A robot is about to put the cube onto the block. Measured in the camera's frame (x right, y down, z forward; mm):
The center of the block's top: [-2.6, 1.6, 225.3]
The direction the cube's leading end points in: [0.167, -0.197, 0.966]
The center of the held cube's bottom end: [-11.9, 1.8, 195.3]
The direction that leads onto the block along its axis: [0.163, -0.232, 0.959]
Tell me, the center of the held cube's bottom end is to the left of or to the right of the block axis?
Left
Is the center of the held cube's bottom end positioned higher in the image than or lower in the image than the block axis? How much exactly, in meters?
Higher, 0.0068 m
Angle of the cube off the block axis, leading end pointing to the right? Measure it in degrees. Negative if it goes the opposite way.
0
